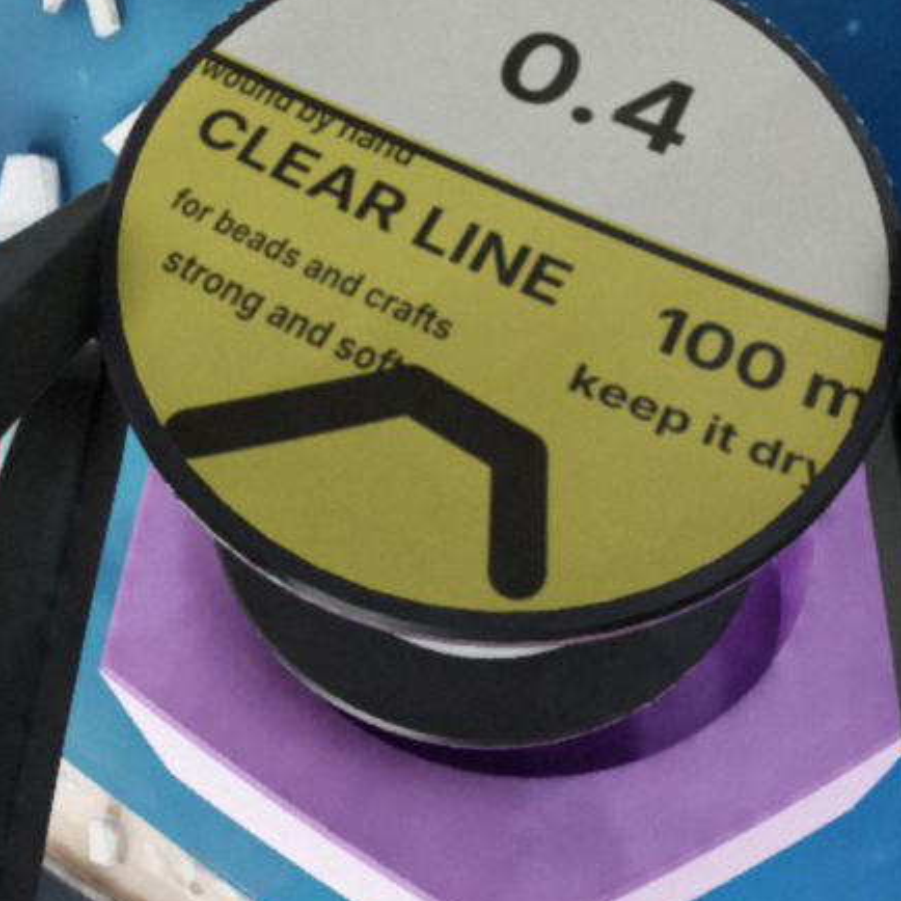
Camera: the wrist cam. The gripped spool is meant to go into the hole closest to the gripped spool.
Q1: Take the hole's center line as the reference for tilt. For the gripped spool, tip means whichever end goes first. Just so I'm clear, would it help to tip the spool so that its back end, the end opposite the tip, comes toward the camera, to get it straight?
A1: No
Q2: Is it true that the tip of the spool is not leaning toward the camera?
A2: Yes
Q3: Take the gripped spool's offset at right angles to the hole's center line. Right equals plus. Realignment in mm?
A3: 5.3 mm
